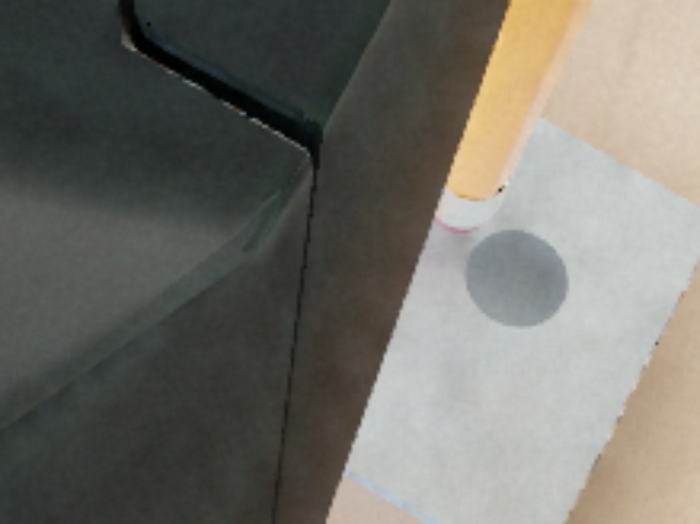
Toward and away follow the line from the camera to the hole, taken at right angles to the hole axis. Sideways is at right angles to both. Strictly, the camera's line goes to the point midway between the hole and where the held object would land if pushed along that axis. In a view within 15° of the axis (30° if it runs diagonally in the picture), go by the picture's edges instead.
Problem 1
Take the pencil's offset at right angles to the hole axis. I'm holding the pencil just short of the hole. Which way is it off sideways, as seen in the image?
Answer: Left.
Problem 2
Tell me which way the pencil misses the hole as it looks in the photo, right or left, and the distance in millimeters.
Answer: Left, 9 millimeters
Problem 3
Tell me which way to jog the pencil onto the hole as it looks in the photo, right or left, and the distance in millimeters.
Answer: Right, 9 millimeters
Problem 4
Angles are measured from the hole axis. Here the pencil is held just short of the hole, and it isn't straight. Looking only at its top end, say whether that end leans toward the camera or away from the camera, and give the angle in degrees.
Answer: Toward the camera, 15°
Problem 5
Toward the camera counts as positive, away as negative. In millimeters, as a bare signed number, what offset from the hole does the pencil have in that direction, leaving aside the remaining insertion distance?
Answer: -3
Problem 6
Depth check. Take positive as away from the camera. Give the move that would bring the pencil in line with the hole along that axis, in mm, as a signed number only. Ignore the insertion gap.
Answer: -3
